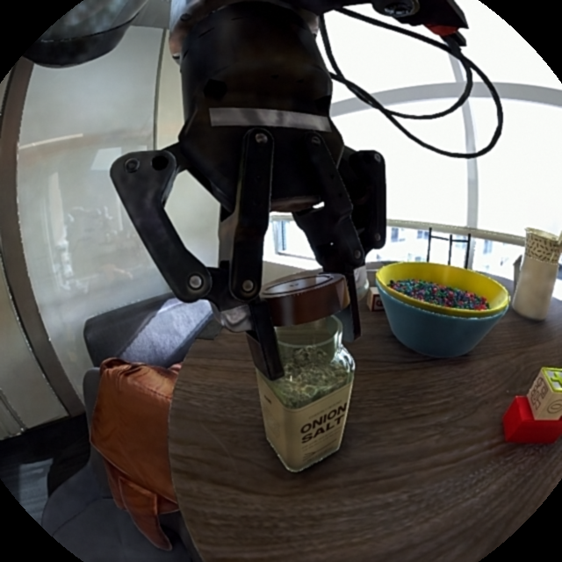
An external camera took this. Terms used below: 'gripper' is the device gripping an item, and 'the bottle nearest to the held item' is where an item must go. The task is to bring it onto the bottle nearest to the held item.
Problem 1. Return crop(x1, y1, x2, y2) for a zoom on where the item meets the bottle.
crop(220, 230, 390, 400)
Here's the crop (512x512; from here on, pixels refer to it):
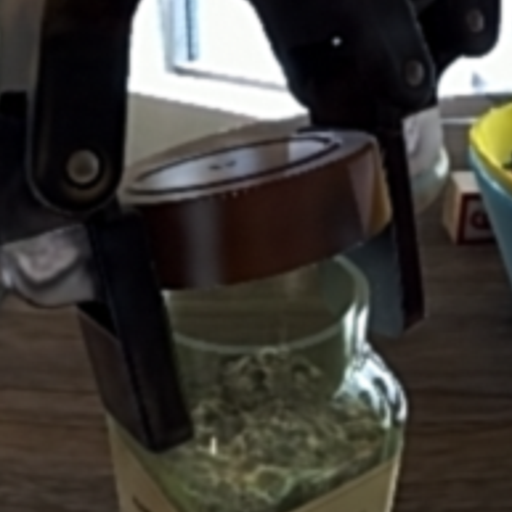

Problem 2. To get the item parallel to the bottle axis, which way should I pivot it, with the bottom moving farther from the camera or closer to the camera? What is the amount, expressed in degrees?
10 degrees farther
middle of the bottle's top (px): (250, 286)
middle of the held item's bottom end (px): (247, 237)
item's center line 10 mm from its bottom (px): (234, 176)
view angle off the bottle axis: 61 degrees
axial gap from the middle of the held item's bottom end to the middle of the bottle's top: 8.6 mm
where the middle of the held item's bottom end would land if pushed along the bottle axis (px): (248, 284)
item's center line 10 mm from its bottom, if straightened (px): (246, 178)
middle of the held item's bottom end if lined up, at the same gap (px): (249, 239)
